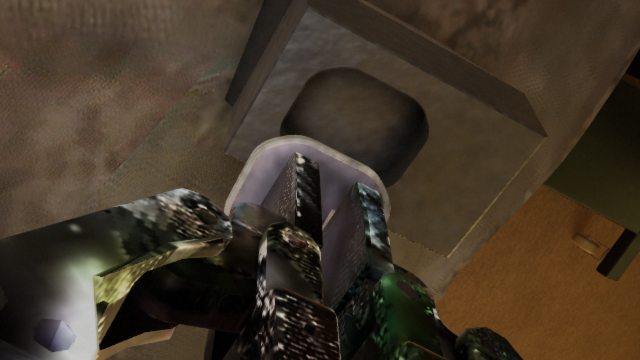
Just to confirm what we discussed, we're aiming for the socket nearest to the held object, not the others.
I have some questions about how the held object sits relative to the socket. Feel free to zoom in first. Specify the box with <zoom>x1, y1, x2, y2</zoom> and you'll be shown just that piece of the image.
<zoom>100, 0, 460, 360</zoom>
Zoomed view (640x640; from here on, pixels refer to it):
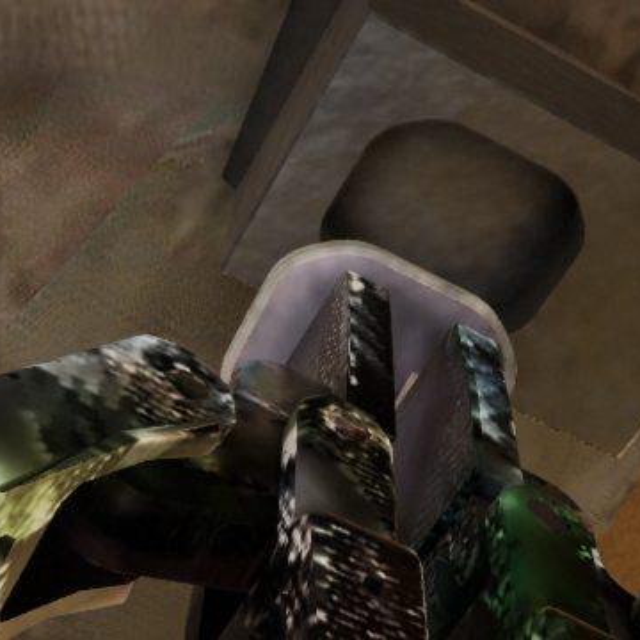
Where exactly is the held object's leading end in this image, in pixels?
(368, 370)
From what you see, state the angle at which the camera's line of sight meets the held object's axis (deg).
22°
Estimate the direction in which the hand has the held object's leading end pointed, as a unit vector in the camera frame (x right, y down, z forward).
[-0.11, -0.33, 0.94]
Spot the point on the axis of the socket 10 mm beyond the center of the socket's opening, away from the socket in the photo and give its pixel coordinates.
(454, 263)
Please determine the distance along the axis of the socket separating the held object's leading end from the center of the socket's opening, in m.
0.0384 m
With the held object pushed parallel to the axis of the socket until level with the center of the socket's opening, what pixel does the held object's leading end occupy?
(370, 246)
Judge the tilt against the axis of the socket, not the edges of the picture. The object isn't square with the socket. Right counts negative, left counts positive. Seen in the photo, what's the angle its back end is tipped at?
-7°
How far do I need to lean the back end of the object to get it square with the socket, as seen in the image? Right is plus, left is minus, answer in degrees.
-7°
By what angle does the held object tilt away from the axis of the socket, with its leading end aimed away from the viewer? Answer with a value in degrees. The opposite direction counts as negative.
+12
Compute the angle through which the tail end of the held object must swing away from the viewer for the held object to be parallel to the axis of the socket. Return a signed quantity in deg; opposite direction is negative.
+12
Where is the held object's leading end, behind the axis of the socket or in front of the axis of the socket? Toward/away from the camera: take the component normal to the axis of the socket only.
Behind
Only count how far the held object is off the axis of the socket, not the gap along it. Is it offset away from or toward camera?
Away
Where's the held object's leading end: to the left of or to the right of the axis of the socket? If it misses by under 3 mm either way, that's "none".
Left
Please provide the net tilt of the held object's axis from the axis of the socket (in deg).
13°
